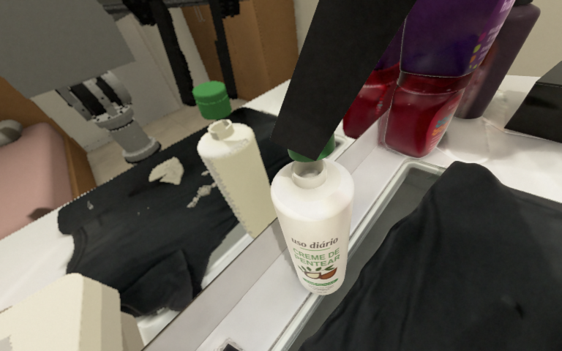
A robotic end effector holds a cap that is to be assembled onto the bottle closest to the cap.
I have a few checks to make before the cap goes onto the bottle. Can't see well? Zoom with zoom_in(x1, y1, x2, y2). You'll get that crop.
zoom_in(260, 110, 360, 210)
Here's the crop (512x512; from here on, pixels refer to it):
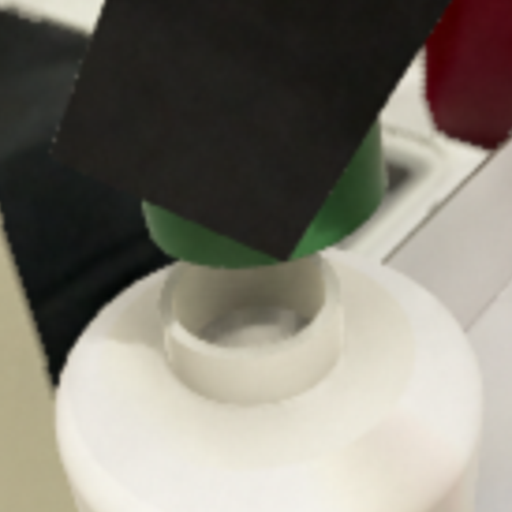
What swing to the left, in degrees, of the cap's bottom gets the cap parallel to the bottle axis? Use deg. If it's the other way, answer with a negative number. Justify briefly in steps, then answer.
Bottom at [264, 200]
10 mm back along its center line: [251, 134]
If it were straight, that would be at [259, 137]
The difference has a component of 7.1 px to the left
At about 7.9 px/mm, that's 7.1 / 7.9 = 0.9 mm
Its back end leans asin(0.9 / 10) = 5° that way, so its bottom points to the right
=> 5
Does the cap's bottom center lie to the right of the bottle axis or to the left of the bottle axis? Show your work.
Bottom at [264, 200], bottle at [247, 293]
Gap along the axis ≈ 14.5 mm
Pushed straight on, it lands at [271, 280]
Its miss has a component of 25.5 px to the right
Scale that way ≈ 7.03 px/mm
Offset = 25.5 / 7.03 = 3.6 mm
=> Right
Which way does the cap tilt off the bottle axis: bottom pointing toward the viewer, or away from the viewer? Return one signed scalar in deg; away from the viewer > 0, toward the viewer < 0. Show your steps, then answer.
Bottom at [264, 200]
10 mm back along its center line: [251, 134]
If it were straight, that would be at [259, 137]
The difference has a component of 4.9 px away from the viewer
At about 4.36 px/mm, that's 4.9 / 4.36 = 1.1 mm
Its back end leans asin(1.1 / 10) = 6° that way, so its bottom points toward the viewer
=> -6
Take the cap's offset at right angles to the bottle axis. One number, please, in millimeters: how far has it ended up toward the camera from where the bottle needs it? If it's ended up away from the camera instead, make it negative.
-2.1 mm
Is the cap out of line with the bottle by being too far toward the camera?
No
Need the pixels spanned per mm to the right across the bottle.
7.0
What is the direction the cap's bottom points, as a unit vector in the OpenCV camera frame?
[0.26, 0.77, 0.58]
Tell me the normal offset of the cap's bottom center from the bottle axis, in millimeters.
4.2
